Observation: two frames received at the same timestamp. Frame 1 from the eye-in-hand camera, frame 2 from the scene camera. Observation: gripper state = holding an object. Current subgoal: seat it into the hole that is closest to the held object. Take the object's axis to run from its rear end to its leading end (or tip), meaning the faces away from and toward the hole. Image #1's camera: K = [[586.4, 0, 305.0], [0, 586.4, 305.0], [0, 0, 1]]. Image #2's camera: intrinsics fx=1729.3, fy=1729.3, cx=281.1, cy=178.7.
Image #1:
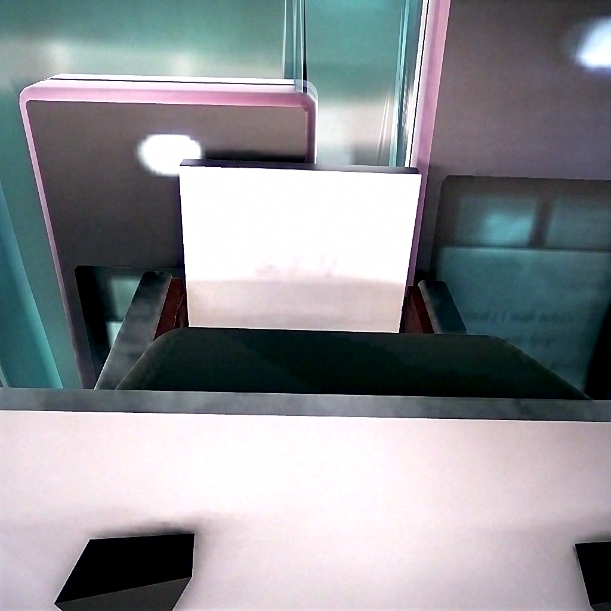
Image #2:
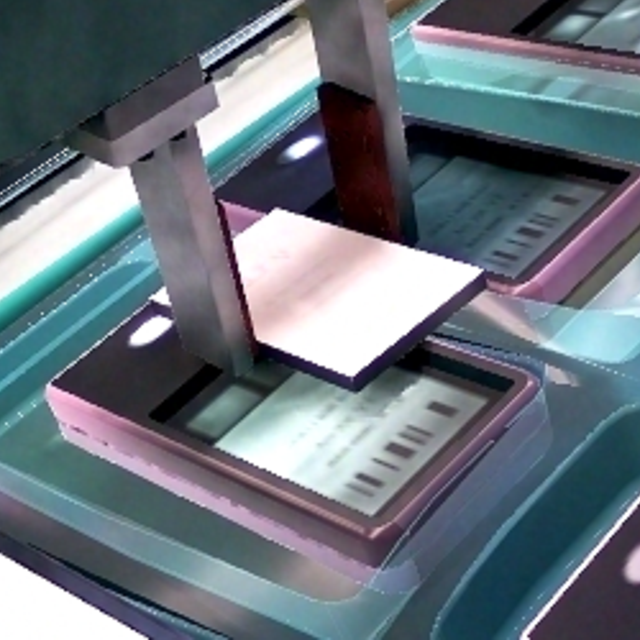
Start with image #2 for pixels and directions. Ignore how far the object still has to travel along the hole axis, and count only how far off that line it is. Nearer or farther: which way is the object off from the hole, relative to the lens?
Farther
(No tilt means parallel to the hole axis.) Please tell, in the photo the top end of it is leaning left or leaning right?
right
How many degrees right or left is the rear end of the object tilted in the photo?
2.0° right.
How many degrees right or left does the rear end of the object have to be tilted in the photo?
2.0° left.
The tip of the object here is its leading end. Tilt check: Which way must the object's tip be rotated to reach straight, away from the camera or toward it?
The tip must be rotated 2.4° away from the camera.
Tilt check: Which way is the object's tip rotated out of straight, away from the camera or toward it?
The tip is rotated 2.4° toward the camera.
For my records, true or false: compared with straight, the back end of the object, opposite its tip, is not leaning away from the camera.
False
